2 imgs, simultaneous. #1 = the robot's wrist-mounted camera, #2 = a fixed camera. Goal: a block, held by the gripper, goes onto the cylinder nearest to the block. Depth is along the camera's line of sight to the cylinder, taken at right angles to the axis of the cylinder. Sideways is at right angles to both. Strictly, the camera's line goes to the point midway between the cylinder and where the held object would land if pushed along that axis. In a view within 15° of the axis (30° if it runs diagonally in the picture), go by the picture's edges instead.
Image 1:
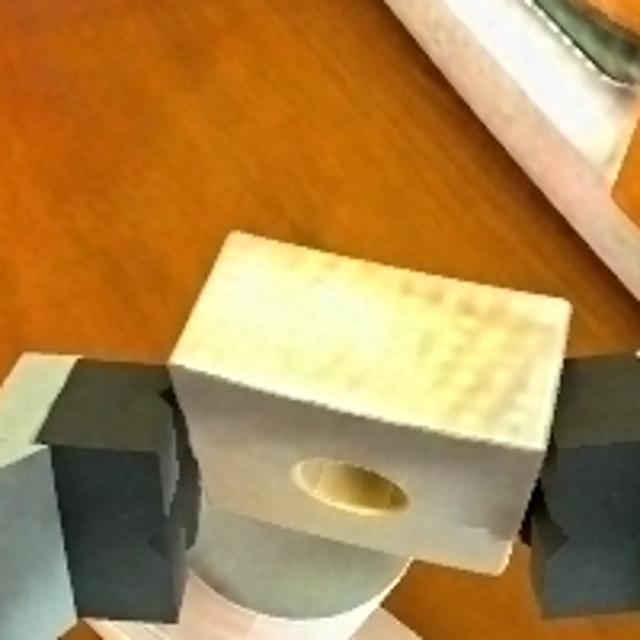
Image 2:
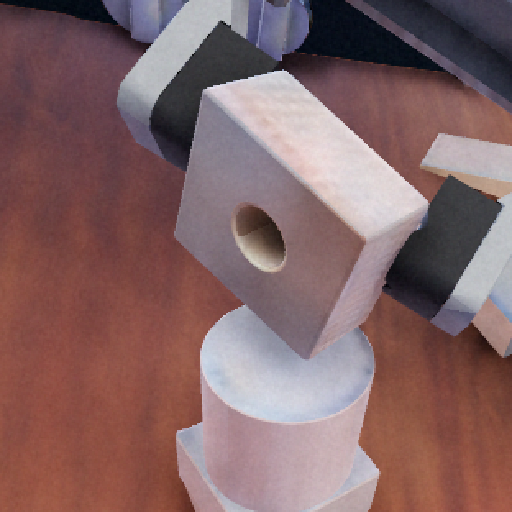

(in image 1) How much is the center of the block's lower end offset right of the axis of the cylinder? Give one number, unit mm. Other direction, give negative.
6.2
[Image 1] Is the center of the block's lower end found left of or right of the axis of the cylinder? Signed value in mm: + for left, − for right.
-6.2
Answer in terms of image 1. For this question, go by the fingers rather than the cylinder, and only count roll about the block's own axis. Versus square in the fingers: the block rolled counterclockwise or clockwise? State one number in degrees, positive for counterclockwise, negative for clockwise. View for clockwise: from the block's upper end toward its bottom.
-16.2
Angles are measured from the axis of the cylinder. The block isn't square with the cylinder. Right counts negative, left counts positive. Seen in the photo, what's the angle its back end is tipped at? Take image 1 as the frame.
11.4°
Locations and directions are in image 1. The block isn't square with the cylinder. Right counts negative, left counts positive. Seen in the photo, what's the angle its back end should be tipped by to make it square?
-11.4°
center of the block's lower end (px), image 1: (370, 483)
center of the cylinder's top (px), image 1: (294, 500)
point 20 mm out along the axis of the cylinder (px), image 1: (329, 424)
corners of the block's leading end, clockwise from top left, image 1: (253, 390), (529, 451), (502, 578), (205, 506)
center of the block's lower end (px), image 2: (272, 281)
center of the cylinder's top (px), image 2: (291, 355)
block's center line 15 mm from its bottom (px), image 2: (296, 218)
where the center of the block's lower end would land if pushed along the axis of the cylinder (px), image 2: (269, 333)
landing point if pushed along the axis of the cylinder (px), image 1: (345, 525)
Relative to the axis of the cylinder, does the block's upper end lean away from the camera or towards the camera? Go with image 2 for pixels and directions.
towards
